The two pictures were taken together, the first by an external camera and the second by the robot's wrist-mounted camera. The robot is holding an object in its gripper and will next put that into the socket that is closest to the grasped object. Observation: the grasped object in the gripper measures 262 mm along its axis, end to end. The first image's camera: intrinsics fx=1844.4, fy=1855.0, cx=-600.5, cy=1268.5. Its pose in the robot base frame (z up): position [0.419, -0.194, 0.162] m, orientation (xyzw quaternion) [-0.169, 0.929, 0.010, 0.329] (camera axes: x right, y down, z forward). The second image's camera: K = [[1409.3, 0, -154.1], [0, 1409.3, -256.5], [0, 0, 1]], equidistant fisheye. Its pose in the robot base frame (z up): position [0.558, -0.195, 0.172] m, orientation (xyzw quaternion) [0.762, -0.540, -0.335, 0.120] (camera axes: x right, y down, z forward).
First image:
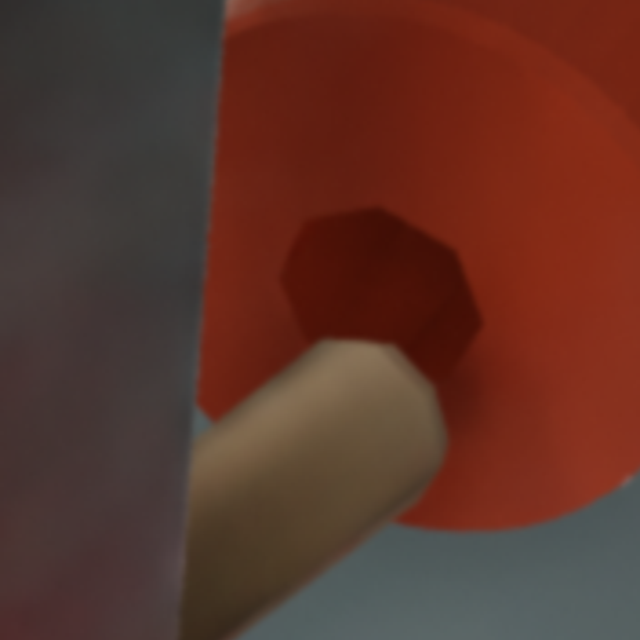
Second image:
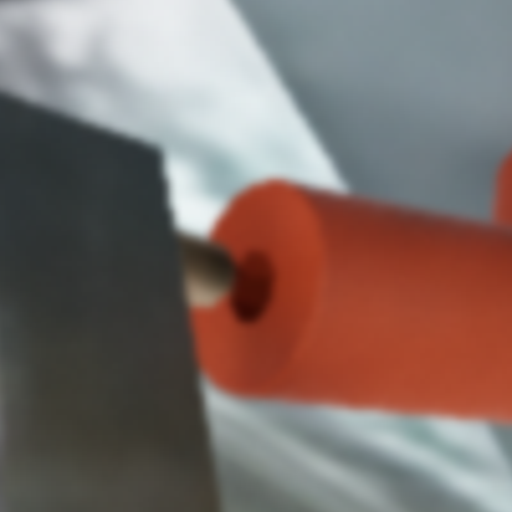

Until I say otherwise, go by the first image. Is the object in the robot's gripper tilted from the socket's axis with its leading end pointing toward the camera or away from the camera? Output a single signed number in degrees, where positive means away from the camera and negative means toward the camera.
-7
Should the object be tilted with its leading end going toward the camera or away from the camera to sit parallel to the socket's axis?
Away
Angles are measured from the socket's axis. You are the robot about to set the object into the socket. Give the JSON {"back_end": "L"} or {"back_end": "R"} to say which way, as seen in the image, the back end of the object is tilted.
{"back_end": "L"}
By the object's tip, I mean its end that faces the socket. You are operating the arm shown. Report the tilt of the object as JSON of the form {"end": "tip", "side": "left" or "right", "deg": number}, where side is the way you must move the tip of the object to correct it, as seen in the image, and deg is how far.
{"end": "tip", "side": "left", "deg": 14}
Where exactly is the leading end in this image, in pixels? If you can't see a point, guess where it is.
(398, 399)
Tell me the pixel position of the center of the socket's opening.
(377, 299)
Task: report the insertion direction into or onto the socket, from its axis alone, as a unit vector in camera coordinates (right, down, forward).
[0.64, -0.77, 0.03]
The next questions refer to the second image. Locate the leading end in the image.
(216, 278)
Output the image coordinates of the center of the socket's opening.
(251, 286)
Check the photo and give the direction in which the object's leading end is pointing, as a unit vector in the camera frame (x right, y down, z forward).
[0.79, 0.46, 0.40]
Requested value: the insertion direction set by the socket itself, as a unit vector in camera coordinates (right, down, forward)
[0.92, 0.31, 0.22]
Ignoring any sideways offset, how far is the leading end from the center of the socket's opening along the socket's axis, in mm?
2 mm
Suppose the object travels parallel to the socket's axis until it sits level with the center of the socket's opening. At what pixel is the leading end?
(236, 282)
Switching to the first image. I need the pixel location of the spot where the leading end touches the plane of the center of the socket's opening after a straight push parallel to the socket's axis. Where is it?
(440, 348)
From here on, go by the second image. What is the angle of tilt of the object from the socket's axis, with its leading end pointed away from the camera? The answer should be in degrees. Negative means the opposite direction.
14
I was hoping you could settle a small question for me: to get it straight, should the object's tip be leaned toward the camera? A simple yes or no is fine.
Yes
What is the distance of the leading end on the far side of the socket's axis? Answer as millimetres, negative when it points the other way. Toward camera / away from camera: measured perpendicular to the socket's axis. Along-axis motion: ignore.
3
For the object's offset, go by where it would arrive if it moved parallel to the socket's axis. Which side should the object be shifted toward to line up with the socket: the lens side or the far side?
the lens side
